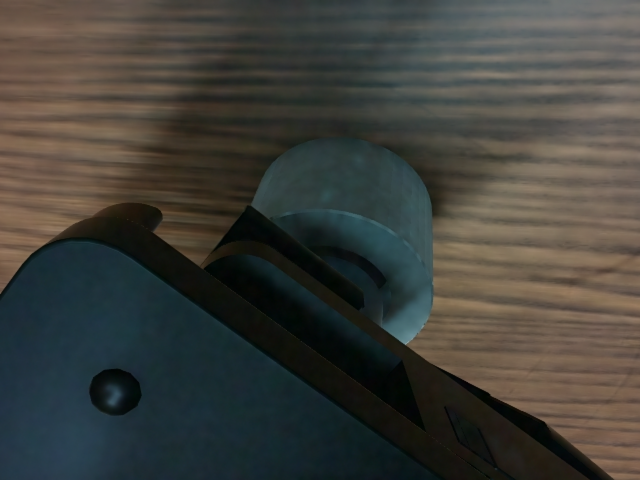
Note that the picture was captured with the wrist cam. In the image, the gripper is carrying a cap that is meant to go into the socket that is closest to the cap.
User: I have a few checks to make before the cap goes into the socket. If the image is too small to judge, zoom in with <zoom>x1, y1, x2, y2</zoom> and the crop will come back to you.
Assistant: <zoom>240, 180, 460, 400</zoom>
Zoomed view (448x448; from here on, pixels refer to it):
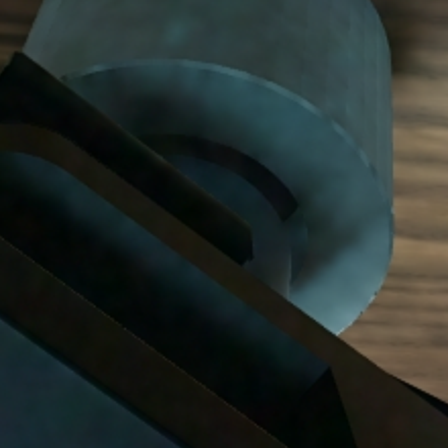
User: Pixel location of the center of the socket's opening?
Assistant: (177, 234)
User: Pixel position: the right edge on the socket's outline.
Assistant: (305, 259)
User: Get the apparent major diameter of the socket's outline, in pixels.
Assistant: 258 px
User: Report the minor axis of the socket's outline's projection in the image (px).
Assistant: 185 px
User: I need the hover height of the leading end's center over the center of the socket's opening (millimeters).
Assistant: 6 mm
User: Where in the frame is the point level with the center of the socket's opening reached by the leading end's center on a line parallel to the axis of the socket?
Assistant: (179, 225)
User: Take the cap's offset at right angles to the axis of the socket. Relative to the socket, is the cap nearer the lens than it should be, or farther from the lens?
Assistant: Nearer
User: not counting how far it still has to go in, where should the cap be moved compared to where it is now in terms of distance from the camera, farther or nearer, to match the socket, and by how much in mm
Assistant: farther, 2 mm
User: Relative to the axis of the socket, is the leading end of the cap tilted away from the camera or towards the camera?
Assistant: Away
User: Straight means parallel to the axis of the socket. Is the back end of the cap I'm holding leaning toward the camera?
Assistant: Yes.
